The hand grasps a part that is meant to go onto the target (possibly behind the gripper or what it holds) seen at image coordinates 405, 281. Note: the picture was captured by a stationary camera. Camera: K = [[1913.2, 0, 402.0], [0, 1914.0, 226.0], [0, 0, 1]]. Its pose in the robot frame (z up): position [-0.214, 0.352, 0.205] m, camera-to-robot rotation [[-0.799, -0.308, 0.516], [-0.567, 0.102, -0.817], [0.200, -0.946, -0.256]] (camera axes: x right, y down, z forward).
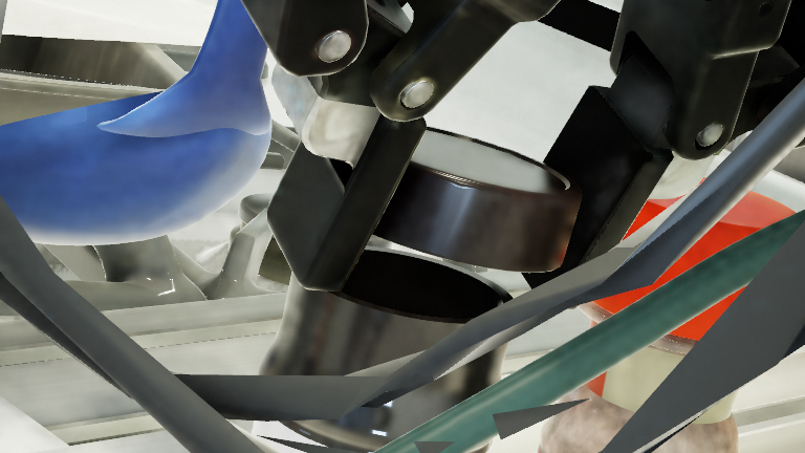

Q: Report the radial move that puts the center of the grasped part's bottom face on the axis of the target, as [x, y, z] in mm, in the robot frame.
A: [0.7, 6.4, 0.0]
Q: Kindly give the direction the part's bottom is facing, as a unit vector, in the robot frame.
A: [0.03, 0.07, -1.00]
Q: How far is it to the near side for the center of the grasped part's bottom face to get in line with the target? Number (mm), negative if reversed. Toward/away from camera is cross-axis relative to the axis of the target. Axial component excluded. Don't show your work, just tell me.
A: 5.1
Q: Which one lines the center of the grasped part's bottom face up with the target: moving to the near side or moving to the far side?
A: Near side
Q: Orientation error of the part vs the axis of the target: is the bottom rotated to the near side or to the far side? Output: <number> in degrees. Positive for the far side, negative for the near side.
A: -2.4
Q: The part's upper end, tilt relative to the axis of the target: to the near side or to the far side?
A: Far side
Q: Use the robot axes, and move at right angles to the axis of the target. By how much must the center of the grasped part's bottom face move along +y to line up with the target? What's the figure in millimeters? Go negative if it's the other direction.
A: 6.4
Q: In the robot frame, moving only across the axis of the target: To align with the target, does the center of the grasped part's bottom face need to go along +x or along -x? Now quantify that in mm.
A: +x, 0.7 mm
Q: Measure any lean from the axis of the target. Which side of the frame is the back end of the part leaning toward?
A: Right
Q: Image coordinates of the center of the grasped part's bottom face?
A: [440, 228]
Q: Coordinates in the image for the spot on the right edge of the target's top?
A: [518, 305]
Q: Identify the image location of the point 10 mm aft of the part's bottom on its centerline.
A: [455, 175]
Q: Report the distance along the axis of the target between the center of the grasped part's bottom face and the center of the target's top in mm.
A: 9.4 mm
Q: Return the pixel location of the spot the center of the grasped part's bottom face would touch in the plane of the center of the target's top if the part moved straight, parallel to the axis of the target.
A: [429, 278]
